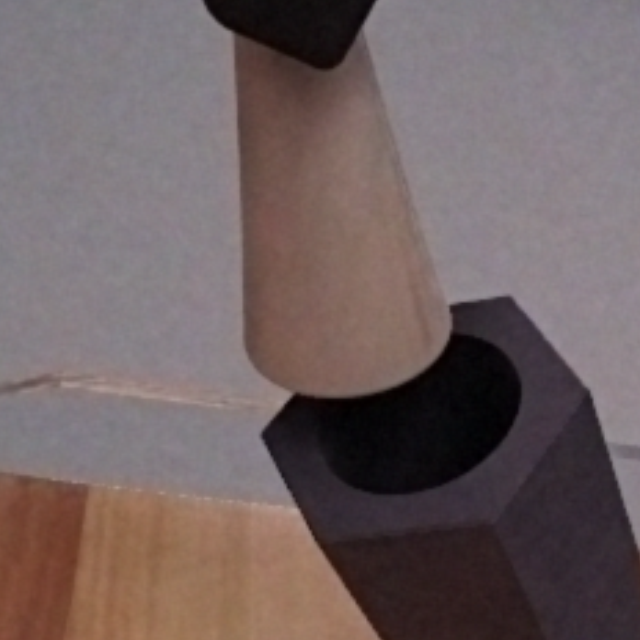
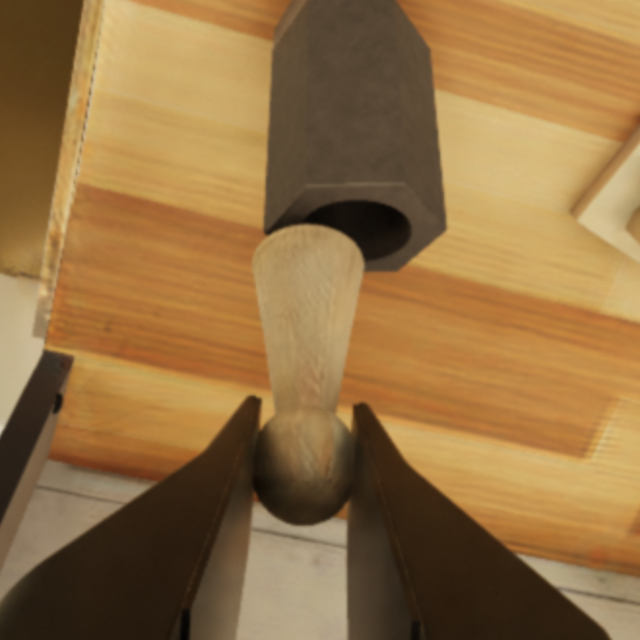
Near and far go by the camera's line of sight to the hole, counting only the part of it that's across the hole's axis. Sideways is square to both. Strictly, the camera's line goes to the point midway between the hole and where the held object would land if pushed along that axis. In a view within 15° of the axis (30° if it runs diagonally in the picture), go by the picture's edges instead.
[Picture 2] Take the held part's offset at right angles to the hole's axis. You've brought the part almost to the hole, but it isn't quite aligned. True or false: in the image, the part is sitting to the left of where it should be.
True
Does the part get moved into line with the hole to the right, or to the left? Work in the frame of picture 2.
right
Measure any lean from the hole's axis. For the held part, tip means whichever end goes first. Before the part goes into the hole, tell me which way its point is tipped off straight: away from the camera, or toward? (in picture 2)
Away
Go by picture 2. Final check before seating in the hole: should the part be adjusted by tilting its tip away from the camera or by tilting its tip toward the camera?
It should be adjusted by tilting its tip 14° toward the camera.
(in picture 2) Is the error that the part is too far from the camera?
Yes
